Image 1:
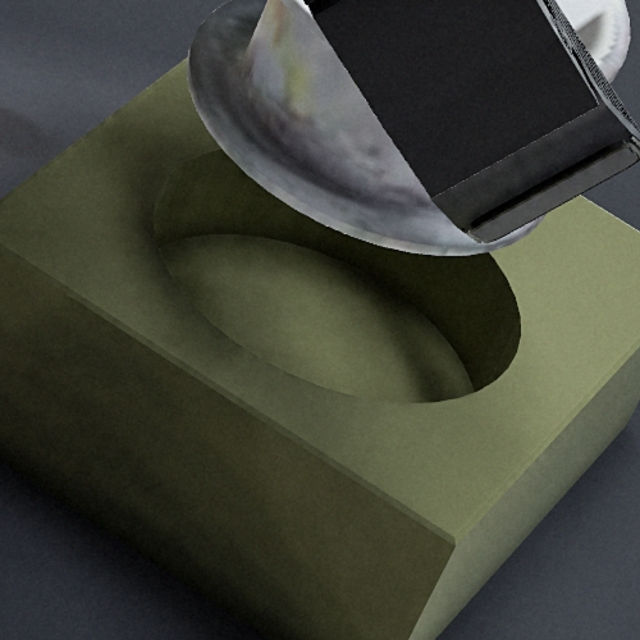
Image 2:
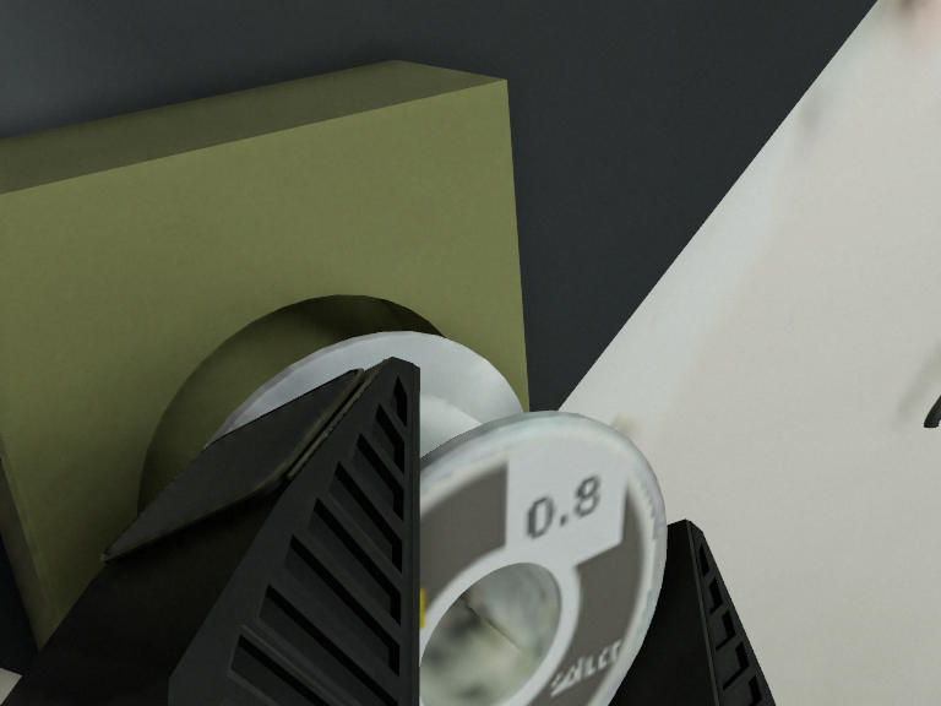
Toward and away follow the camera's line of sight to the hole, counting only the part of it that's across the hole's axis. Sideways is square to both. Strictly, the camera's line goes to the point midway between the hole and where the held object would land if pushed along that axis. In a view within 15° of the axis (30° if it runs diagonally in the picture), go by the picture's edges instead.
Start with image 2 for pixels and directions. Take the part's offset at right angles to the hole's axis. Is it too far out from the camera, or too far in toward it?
Too far in toward the camera, 6.0 mm.

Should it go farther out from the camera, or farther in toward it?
Farther out from the camera, 6.0 mm.

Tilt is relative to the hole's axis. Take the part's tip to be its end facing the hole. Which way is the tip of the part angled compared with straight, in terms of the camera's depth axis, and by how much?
Toward the camera, 3°
